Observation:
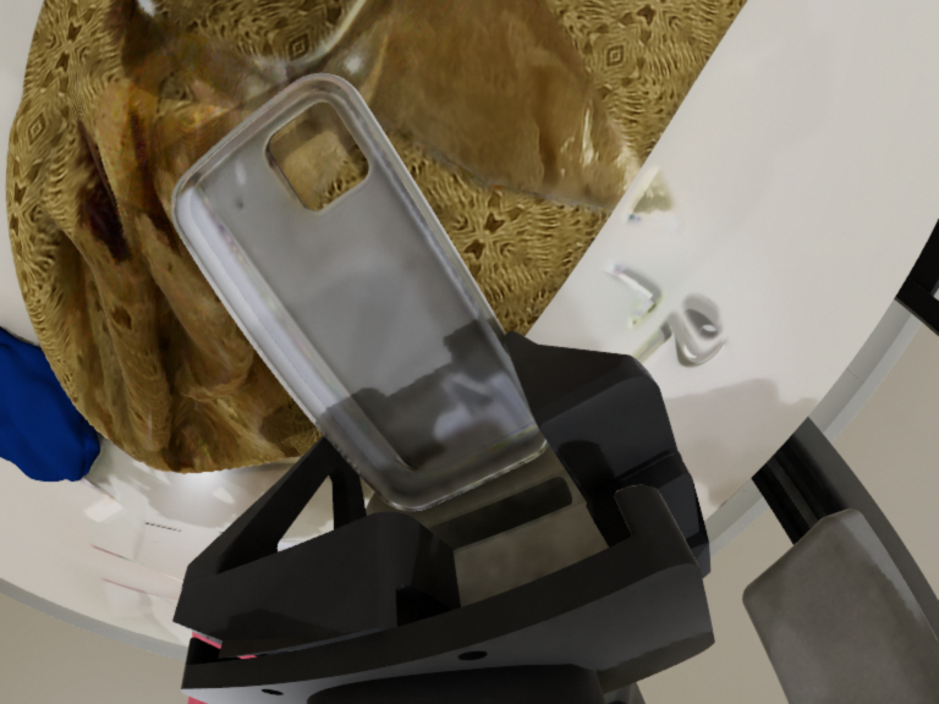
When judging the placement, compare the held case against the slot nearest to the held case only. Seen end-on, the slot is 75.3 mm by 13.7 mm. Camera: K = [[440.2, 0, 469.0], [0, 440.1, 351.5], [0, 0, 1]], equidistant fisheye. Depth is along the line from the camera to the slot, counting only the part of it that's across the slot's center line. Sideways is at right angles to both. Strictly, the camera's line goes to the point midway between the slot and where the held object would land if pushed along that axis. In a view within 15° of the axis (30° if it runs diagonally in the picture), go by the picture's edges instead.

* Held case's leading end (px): (479, 478)
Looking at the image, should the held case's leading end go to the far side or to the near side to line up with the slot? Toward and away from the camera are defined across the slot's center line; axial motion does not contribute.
Near side
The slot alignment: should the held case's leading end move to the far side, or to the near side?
Near side
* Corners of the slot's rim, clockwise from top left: (390, 540), (563, 473), (574, 502), (392, 569)
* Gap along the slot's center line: 7.4 mm
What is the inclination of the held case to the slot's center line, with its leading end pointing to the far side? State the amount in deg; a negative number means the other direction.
-14.4
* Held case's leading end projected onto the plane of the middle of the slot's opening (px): (486, 487)
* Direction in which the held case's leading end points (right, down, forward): [0.50, 0.79, 0.36]
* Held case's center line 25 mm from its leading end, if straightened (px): (450, 442)
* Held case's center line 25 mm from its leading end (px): (445, 432)
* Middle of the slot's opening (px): (475, 525)
